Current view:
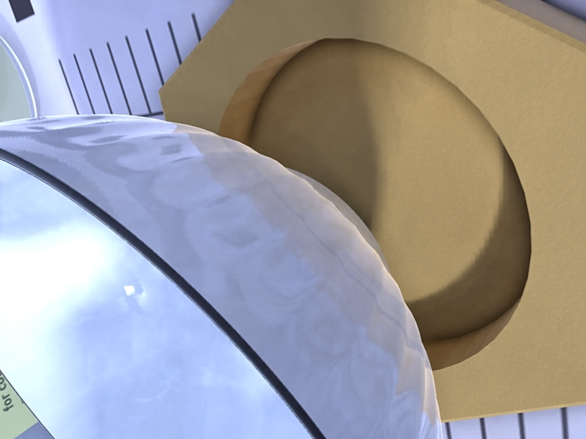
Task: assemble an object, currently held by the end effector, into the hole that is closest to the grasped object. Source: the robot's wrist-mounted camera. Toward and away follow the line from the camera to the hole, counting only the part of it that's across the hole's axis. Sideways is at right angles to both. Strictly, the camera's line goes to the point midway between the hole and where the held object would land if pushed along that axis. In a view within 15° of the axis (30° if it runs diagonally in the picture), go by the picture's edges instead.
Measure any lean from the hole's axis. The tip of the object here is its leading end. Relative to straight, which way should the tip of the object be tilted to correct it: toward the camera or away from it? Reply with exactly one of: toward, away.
away
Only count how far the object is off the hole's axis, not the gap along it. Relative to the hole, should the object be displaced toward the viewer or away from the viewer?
Toward the viewer
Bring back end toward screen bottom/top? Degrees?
Toward screen top, 6°
